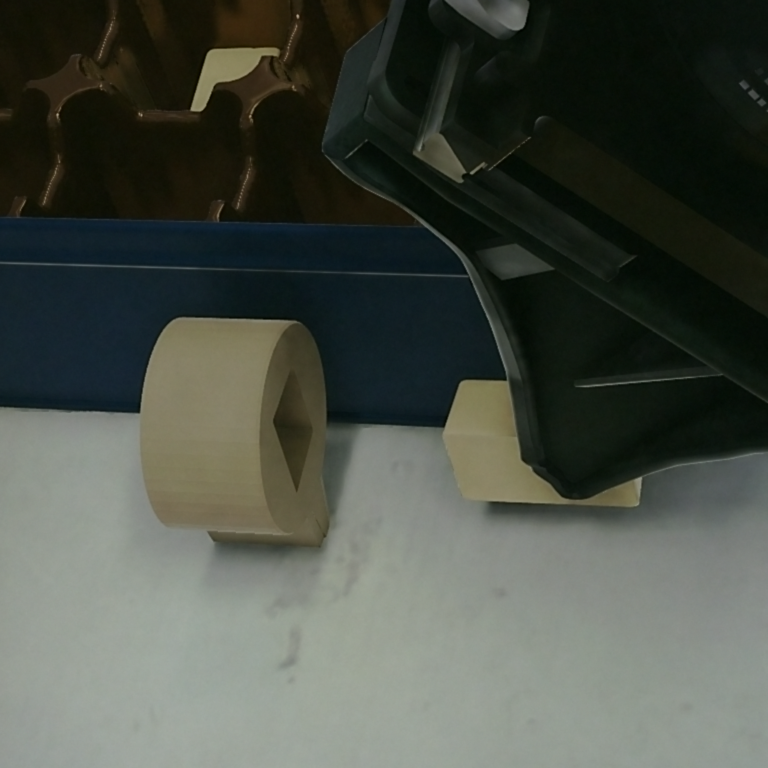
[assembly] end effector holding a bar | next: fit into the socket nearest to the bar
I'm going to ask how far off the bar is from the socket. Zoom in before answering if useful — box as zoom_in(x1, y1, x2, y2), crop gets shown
zoom_in(200, 220, 600, 620)
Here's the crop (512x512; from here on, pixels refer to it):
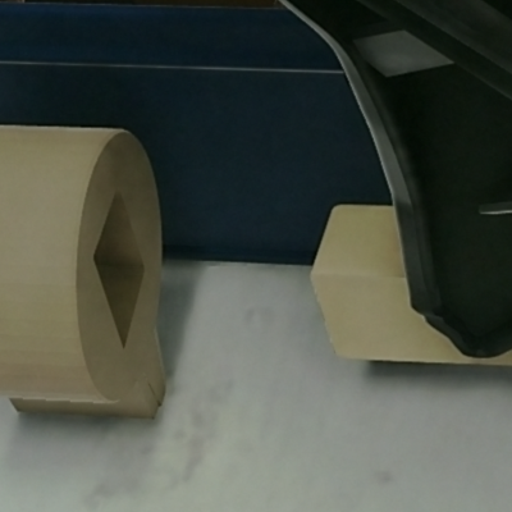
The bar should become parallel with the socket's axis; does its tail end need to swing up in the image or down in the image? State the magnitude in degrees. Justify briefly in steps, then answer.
Leading end at (330,279)
10 mm back along its center line: (393,281)
If it were straight, that would be at (393,282)
The difference has a component of 0.7 px up in the image
At about 6.57 px/mm, that's 0.7 / 6.57 = 0.1 mm
Its tail end leans asin(0.1 / 10) = 1° that way, so its leading end points down in the image
So: 1 degree down
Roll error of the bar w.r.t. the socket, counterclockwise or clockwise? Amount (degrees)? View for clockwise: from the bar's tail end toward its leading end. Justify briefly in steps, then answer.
Across its leading end, its midline runs from (321,316) to (339,243)
Matched to the socket, that would run from (320,315) to (339,244)
So it's rolled about 1° counterclockwise
So: 1 degree counterclockwise
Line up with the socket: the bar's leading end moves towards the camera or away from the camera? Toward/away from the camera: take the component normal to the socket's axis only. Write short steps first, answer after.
Leading end at (330,279), socket at (120,266)
Gap along the axis ≈ 30.6 mm
Pushed straight in, it lands at (140,271)
Its miss has a component of 20.0 px away from the camera
Scale that way ≈ 2.03 px/mm
Offset = 20.0 / 2.03 = 9.9 mm
So: Towards
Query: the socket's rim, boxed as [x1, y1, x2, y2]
[93, 187, 142, 345]
